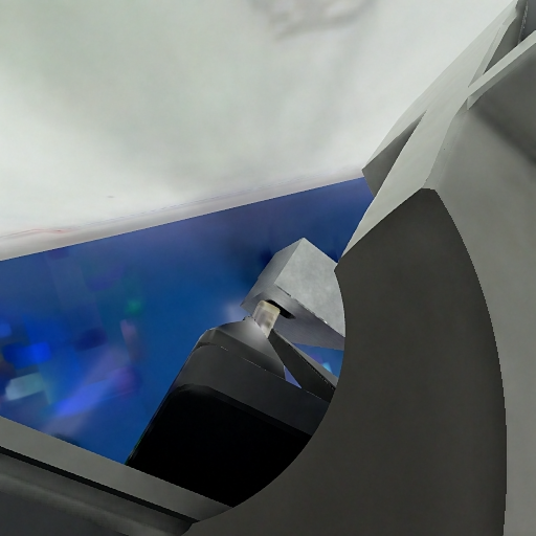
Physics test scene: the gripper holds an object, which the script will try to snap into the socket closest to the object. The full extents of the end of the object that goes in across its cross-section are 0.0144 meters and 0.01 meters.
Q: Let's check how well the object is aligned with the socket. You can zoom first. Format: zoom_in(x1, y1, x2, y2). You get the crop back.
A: zoom_in(200, 250, 310, 360)
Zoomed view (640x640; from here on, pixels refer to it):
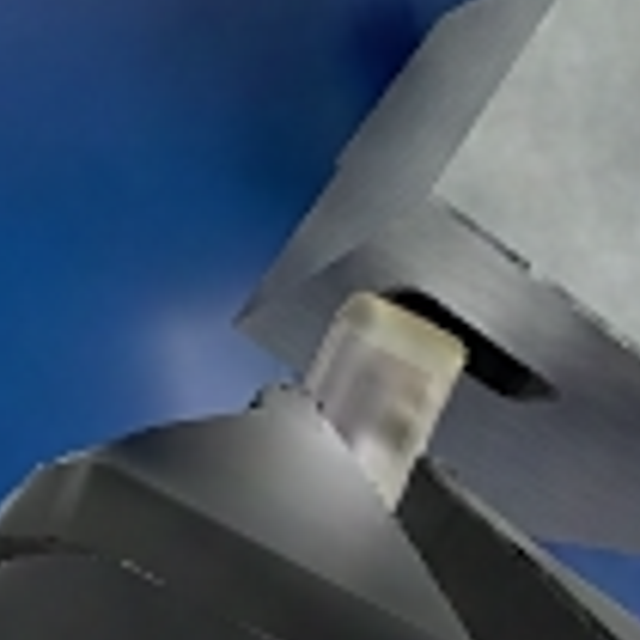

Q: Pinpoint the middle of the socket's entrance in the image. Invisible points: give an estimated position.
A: (463, 346)

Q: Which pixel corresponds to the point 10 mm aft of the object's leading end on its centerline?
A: (368, 403)

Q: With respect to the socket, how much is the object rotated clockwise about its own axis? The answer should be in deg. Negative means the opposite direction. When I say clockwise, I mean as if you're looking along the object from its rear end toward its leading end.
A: -7

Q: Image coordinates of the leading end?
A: (407, 318)

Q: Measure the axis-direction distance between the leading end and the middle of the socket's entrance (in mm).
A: 1.0 mm

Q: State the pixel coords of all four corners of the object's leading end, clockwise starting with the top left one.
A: (358, 279), (476, 341), (453, 355), (343, 297)

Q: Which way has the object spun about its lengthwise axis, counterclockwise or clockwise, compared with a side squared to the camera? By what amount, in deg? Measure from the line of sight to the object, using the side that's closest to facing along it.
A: Clockwise, 7 degrees

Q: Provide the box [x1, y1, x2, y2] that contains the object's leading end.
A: [343, 279, 476, 355]

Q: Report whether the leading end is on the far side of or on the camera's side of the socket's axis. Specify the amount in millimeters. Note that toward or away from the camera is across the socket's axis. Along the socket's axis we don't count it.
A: Can't tell exactly from this view: probably between 6.0 mm to the camera's side and 5.0 mm to the far side. I'd look again from closer, or from another side.

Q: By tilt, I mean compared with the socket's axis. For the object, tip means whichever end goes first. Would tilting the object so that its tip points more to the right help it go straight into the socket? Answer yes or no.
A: yes

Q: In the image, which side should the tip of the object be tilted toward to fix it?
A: Right

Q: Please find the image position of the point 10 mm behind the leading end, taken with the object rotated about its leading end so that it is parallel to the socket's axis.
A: (358, 397)

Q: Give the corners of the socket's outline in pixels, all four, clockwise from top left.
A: (372, 303), (414, 284), (562, 394), (505, 401)
